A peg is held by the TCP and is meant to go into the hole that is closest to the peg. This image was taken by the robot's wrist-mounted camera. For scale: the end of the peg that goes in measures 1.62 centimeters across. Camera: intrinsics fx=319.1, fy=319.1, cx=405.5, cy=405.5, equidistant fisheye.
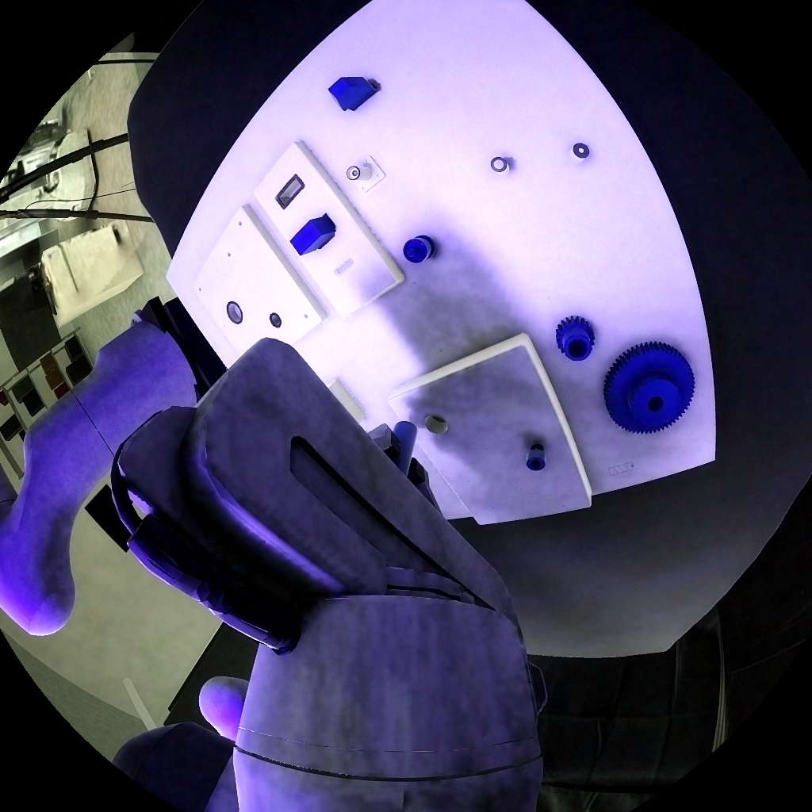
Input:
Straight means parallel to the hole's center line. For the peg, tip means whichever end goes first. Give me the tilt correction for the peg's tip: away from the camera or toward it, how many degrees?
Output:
Toward the camera, 6°
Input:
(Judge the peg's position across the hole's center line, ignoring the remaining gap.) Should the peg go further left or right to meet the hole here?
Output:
right
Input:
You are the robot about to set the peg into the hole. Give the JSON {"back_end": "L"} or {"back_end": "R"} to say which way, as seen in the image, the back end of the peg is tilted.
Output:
{"back_end": "R"}
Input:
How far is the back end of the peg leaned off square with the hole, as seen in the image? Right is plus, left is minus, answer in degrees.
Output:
9°
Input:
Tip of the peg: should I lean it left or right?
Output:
Right.
